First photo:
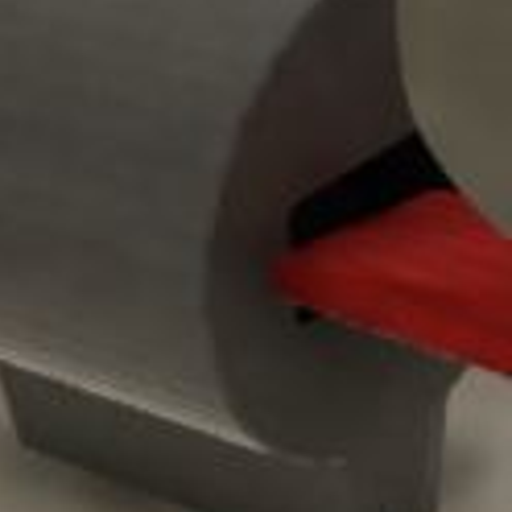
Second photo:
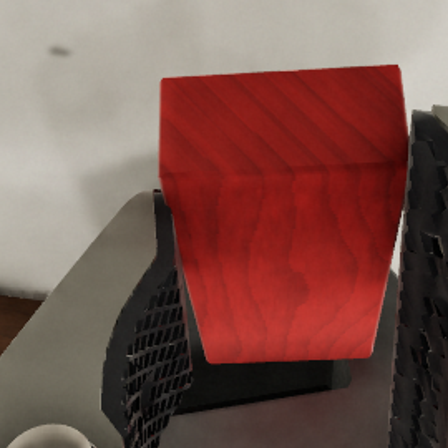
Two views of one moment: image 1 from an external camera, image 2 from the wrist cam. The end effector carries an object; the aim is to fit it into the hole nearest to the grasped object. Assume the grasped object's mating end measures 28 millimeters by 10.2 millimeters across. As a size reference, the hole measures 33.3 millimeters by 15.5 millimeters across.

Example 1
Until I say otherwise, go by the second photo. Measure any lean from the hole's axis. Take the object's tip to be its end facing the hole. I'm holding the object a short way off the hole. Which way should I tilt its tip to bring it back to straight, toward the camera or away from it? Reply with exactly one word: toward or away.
toward
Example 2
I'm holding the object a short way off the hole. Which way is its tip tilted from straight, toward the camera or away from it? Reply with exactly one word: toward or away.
away
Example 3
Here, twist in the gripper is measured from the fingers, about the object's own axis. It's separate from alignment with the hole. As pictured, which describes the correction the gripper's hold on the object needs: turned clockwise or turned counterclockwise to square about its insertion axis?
It needs to be turned clockwise.
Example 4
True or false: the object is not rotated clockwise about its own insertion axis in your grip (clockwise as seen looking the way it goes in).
True
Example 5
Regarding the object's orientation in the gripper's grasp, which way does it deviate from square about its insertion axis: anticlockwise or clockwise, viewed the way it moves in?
Anticlockwise
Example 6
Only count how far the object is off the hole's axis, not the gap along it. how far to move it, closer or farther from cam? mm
closer, 1.4 mm
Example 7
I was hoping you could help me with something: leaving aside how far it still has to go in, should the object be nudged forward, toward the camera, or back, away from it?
forward
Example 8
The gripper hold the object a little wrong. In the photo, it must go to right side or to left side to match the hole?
Left side
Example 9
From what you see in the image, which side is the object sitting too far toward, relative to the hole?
The right
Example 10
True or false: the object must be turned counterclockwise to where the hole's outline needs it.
True
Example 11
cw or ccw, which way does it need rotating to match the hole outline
ccw
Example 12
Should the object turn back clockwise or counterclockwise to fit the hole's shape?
counterclockwise
